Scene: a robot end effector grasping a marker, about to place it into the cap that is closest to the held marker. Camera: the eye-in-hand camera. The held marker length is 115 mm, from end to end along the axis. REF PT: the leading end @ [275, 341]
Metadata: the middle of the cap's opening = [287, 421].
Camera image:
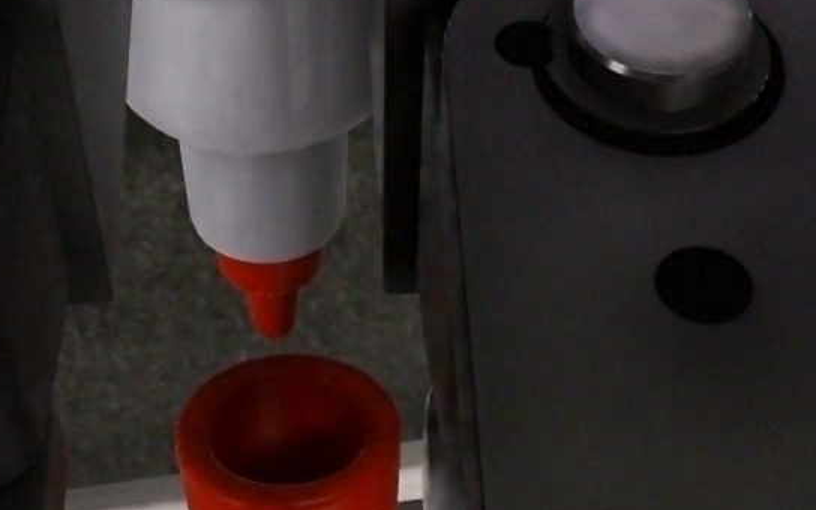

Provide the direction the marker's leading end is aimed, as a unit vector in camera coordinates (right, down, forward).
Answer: [0.04, 0.72, 0.70]
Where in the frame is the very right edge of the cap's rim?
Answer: [369, 415]
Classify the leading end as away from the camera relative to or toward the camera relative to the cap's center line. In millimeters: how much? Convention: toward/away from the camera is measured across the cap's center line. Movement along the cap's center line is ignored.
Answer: away, 2.6 mm
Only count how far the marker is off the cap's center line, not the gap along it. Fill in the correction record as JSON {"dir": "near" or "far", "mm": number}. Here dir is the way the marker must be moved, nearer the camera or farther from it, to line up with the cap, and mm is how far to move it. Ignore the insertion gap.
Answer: {"dir": "near", "mm": 2.6}
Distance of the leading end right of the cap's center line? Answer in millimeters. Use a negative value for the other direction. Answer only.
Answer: -0.4
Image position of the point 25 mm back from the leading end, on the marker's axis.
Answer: [259, 54]
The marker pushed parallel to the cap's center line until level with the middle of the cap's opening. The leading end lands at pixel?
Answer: [279, 397]
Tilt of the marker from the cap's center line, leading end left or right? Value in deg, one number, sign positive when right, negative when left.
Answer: -0.7
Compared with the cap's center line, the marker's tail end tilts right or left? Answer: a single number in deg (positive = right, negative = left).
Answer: 0.7
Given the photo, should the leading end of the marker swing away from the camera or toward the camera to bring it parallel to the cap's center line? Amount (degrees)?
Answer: toward, 7.3°
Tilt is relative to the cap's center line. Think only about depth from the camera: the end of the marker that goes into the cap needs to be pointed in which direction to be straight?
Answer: Toward the camera
